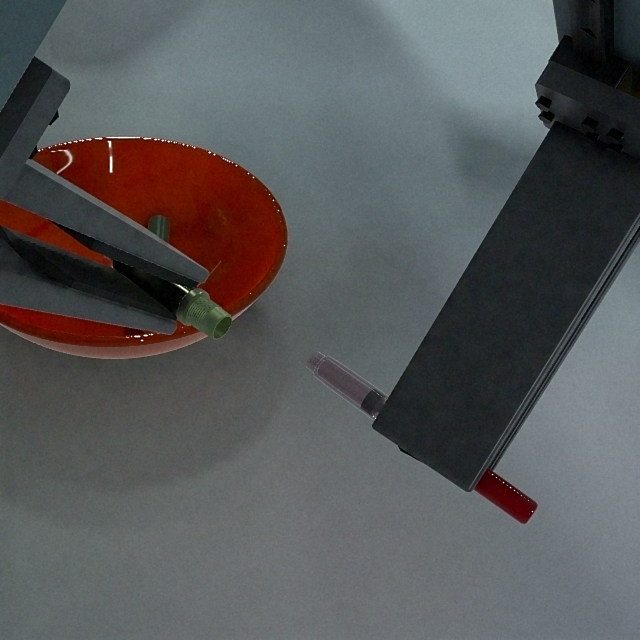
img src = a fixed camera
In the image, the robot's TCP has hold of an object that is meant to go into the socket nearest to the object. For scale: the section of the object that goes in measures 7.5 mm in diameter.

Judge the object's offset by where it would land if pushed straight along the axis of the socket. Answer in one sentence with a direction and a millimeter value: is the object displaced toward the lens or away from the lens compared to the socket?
It is displaced 6.3 mm away from the lens.
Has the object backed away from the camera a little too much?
Yes
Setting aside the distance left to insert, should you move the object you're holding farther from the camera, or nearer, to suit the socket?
Nearer
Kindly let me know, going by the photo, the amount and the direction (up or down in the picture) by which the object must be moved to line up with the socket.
Down, 7.1 mm
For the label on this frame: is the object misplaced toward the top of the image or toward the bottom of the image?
Top
